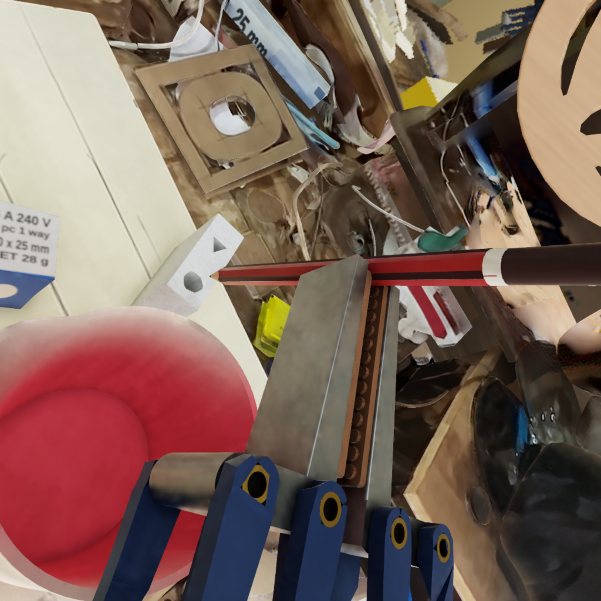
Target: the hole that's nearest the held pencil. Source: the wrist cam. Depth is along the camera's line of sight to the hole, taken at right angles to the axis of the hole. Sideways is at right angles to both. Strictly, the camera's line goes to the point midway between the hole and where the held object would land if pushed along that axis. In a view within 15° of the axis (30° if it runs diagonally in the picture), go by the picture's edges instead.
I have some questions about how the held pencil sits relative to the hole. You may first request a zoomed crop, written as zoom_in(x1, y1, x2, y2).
zoom_in(150, 220, 260, 330)
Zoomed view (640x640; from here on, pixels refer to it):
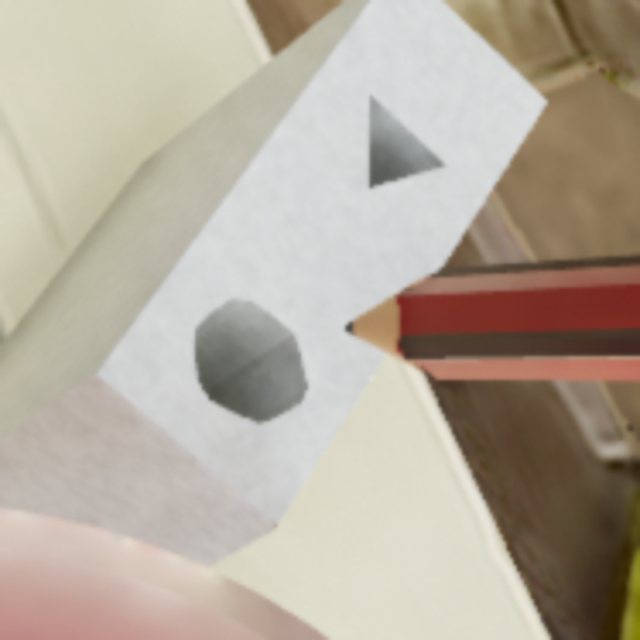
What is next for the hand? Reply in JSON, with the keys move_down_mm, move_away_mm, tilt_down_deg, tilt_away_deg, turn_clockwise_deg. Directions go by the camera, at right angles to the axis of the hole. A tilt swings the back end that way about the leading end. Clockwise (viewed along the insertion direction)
{"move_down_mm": -2.0, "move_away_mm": 3.5, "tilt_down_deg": -13, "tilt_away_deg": 16, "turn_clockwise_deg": 0}
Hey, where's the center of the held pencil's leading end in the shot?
(347, 328)
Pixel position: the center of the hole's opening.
(250, 361)
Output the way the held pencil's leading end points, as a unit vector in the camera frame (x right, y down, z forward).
[-0.61, -0.03, 0.80]
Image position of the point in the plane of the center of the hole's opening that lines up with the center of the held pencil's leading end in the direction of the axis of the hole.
(234, 400)
